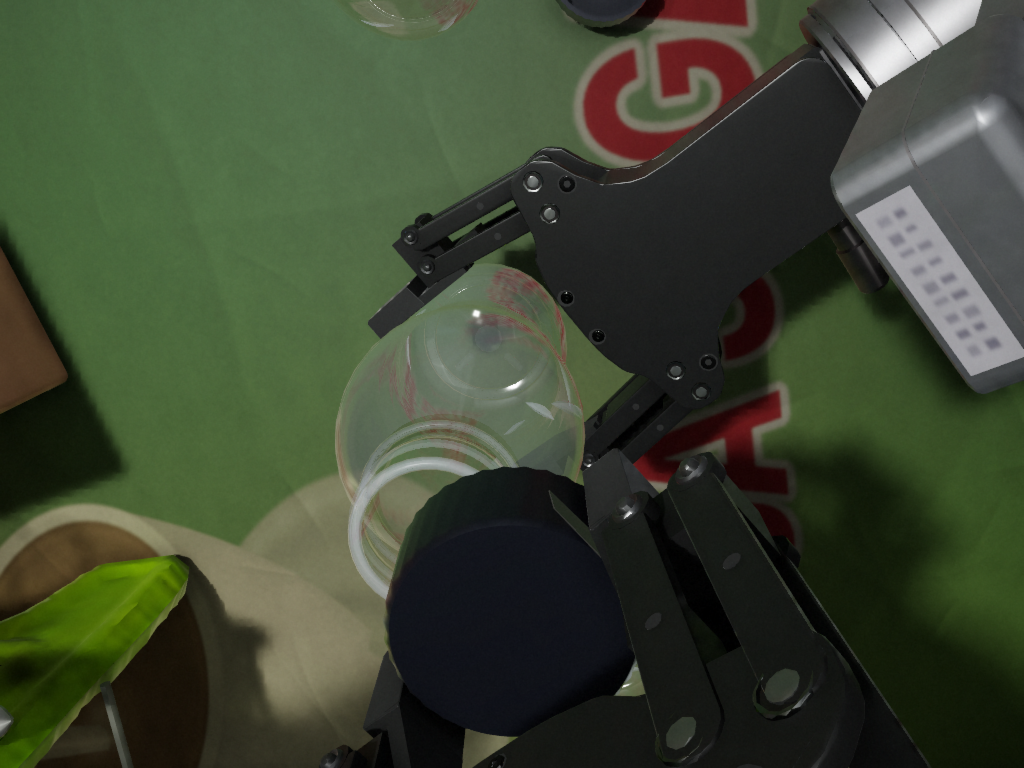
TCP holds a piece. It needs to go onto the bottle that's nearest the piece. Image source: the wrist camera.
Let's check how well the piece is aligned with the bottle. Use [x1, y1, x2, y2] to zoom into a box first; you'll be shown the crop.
[270, 238, 800, 768]
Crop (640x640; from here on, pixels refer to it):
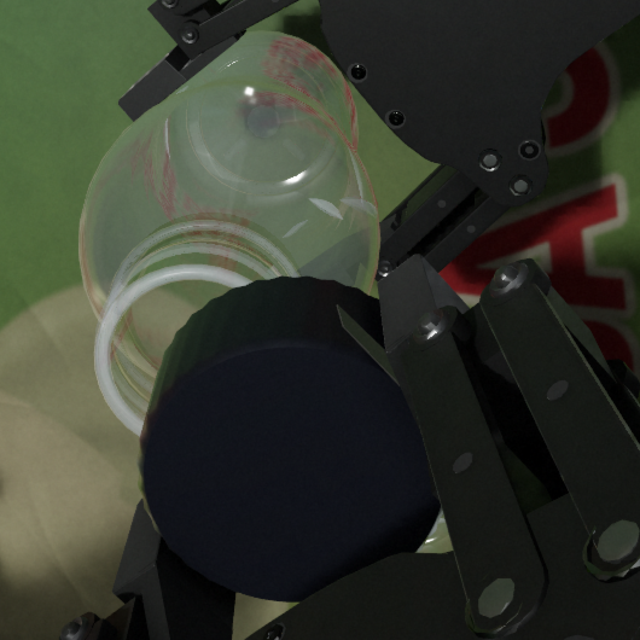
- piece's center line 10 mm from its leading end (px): (295, 445)
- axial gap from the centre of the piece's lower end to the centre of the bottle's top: 22.2 mm
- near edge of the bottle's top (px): (211, 269)
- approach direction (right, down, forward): [0.03, -0.25, 0.97]
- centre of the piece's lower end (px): (296, 405)
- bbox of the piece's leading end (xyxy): [155, 275, 439, 523]
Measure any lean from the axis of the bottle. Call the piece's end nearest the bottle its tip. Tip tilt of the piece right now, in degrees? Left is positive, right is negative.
+1.7°
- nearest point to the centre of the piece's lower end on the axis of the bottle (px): (176, 429)
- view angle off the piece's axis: 31.7°
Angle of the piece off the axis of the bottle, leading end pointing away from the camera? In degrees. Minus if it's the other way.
-5.1
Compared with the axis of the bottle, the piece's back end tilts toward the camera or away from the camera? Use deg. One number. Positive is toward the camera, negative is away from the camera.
-5.1
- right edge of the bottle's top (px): (296, 383)
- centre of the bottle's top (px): (194, 365)
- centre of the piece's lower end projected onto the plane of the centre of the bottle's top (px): (300, 342)
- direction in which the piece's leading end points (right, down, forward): [0.02, -0.34, 0.94]
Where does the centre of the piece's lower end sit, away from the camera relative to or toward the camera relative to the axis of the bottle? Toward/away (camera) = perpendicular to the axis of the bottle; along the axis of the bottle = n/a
toward
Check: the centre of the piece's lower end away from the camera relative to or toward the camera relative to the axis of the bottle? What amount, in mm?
7.1 mm toward
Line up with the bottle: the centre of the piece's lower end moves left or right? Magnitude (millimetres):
16.2 mm left
